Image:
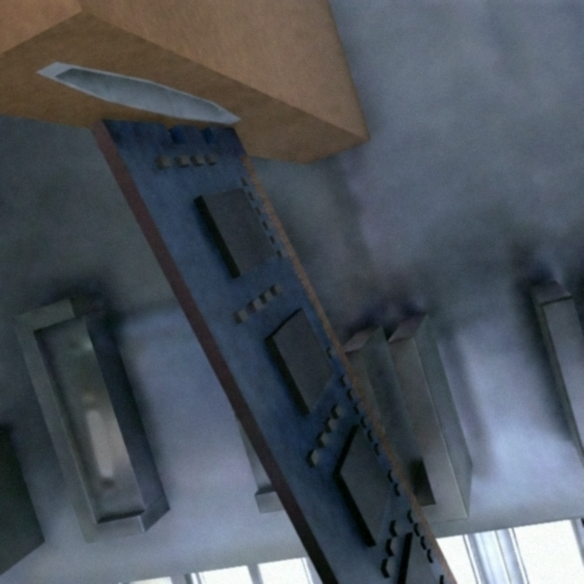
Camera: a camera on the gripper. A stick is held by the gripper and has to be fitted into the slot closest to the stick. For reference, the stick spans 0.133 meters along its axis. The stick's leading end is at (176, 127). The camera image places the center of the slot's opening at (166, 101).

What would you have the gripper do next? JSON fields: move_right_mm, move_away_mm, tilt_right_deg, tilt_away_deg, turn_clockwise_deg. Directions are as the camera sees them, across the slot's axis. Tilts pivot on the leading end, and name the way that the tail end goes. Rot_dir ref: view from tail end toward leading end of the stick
{"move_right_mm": -0.2, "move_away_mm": -3.8, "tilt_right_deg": -9, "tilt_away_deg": -1, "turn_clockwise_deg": 0}
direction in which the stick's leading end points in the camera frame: [-0.44, -0.89, -0.08]
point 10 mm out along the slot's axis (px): (198, 201)
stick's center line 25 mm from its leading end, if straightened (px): (251, 357)
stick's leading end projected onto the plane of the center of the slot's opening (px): (171, 111)
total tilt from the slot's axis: 9°
